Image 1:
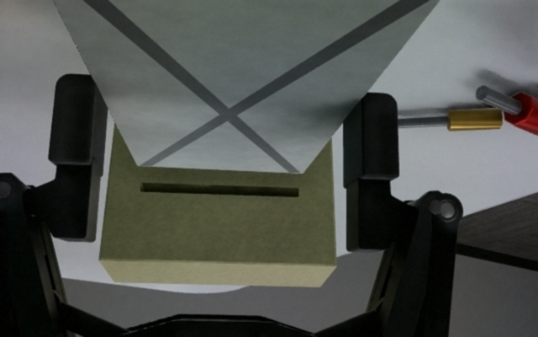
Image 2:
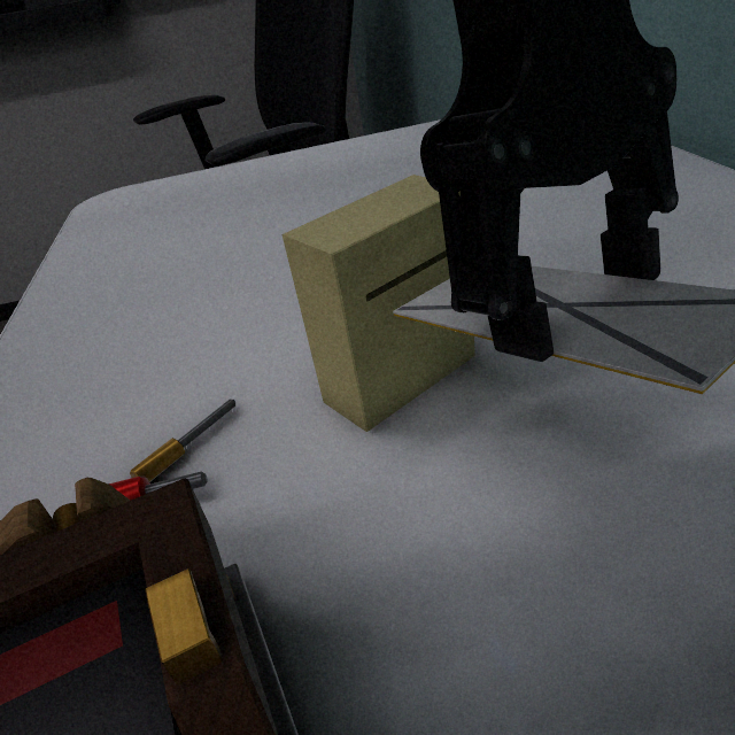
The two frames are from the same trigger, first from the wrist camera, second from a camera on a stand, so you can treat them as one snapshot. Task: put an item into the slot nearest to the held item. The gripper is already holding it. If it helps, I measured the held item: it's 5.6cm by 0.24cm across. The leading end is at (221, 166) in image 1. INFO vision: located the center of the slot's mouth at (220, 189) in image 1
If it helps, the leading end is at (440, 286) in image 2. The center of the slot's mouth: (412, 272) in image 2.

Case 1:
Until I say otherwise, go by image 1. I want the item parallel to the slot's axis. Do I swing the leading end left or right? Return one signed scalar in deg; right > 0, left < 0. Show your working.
Leading end at (221, 166)
50 mm back along its center line: (226, 125)
If it were straight, that would be at (223, 92)
The difference has a component of 4.0 px right
At about 3.87 px/mm, that's 4.0 / 3.87 = 1.0 mm
Its rear end leans asin(1.0 / 50) = 1° that way, so its leading end points left
=> 1

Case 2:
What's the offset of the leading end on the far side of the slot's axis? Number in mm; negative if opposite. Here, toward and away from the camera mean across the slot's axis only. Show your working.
Image 1: leading end at (221, 166), slot at (220, 189)
Image 2: leading end at (440, 286), slot at (412, 272)
Let g be the gap along the axis, d the offset away from image 1's camera, and s the offset to the right in image 1
s ≈ 0.0 mm
In image 1 it looks 7.9 mm out along the axis: 0.35 g + 0.94 d = 7.9
In image 2 it looks 13.7 mm out along the axis: 0.75 g + 0.41 d - 0.52 s = 13.7
Solving: g = 17.2 mm, d = 2.0 mm
=> 2.0

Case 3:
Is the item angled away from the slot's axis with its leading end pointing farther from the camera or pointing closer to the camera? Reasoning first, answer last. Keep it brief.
If it were straight, the item would be seen about 23° from end-on
It's seen about 12° from end-on
Its rear end leans 23 - 12 = 11° closer to the camera, so its leading end points farther from the camera
=> Farther

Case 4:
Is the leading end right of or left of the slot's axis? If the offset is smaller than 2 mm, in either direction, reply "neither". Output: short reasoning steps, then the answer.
Leading end at (221, 166), slot at (220, 189)
Gap along the axis ≈ 17.2 mm
Pushed straight in, it lands at (220, 184)
Its miss has a component of 0.1 px right
Scale that way ≈ 2.77 px/mm
Offset = 0.1 / 2.77 = 0.0 mm
=> neither

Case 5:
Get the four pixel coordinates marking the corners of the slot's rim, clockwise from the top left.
(140, 182), (298, 188), (298, 197), (140, 191)

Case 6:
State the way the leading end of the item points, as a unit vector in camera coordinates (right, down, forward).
[-0.10, 0.21, 0.97]

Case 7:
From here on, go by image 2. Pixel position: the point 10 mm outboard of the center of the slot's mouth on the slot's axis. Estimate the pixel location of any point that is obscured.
(428, 278)

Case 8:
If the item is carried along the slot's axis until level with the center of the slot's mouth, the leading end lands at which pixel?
(412, 276)
